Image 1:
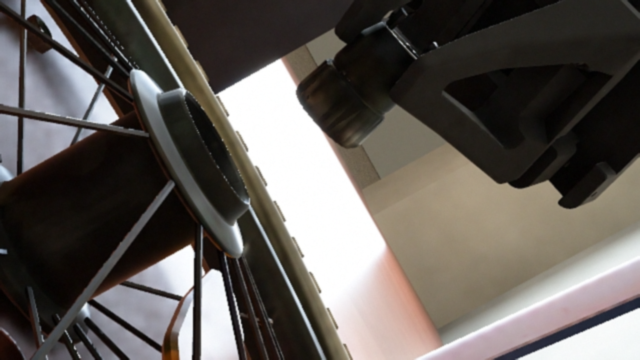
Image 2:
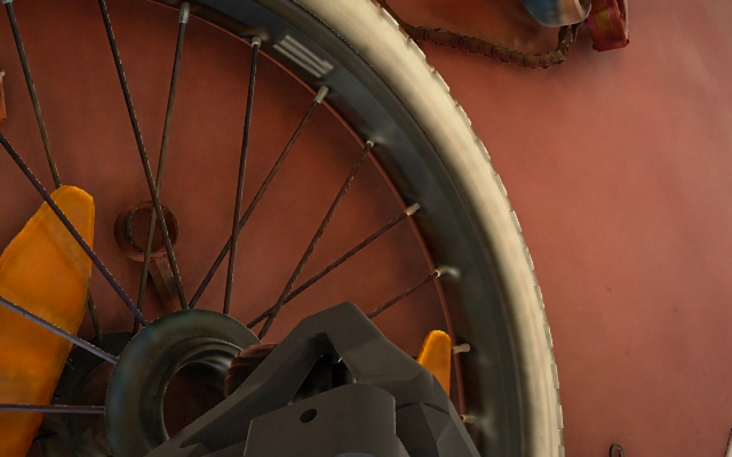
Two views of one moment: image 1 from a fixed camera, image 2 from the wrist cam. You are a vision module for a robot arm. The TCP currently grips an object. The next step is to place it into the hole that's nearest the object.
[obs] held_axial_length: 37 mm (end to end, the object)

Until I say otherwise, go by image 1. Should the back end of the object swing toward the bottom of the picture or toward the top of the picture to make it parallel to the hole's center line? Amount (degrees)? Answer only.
13.7° down
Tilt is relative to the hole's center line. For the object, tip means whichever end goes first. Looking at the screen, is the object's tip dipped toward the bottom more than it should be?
Yes
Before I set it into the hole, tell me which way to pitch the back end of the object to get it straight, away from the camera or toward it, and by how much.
Away from the camera by 8.0°
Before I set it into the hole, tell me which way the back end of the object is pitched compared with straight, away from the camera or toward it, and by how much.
Toward the camera by 8.0°
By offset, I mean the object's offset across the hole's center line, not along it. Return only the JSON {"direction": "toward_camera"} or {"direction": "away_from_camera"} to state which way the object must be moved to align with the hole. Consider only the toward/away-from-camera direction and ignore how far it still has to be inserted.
{"direction": "toward_camera"}
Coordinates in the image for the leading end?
(322, 121)
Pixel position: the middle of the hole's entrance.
(216, 147)
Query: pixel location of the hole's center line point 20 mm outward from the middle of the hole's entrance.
(279, 112)
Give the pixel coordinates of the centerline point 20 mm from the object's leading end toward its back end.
(375, 71)
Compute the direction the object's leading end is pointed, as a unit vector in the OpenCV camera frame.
[-0.72, 0.66, 0.21]
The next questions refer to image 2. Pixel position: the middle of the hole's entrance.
(217, 407)
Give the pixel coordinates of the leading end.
(250, 392)
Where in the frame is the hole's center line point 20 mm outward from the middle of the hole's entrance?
(256, 403)
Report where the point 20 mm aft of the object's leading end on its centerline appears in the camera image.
(313, 385)
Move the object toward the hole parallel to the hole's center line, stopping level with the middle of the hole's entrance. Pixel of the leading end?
(194, 399)
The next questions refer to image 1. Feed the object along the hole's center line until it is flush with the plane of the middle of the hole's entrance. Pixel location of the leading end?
(231, 171)
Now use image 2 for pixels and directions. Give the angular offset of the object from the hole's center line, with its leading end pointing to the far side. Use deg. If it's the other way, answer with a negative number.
-15.9
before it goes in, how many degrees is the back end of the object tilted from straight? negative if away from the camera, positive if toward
-15.9°
